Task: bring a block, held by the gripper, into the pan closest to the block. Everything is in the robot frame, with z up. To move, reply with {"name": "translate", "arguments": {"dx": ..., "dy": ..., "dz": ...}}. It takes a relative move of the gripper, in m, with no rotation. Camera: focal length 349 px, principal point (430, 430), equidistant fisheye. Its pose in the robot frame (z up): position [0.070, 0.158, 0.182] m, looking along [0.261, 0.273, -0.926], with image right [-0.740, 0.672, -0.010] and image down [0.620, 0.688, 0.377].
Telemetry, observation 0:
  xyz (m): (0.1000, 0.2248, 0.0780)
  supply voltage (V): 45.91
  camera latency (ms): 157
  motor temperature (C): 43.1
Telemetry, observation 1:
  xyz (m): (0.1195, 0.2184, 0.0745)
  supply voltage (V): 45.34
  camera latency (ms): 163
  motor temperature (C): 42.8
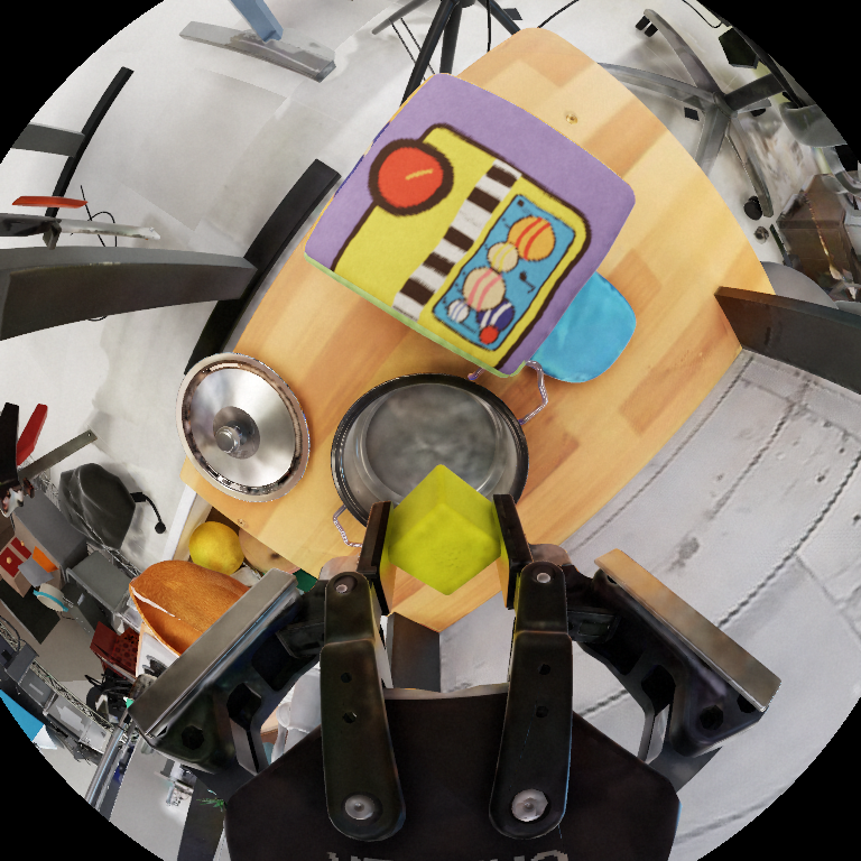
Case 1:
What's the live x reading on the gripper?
0.1195 m
